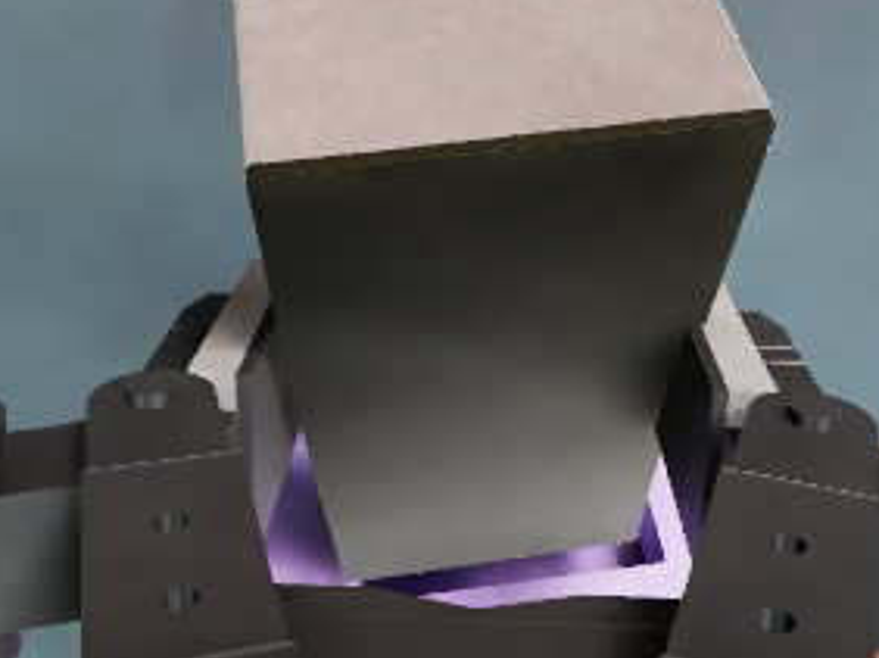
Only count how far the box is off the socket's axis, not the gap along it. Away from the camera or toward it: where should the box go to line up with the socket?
Toward it
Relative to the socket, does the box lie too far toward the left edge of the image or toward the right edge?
It lies too far toward the left edge.
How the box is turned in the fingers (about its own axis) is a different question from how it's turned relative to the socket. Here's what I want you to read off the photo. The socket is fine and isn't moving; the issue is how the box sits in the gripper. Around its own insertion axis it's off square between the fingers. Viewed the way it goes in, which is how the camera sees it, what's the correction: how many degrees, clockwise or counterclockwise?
10 degrees clockwise
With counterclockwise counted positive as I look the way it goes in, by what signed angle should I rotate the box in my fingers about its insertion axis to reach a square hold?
-10°
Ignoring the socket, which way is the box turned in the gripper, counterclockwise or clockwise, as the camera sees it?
It's turned counterclockwise in the gripper.
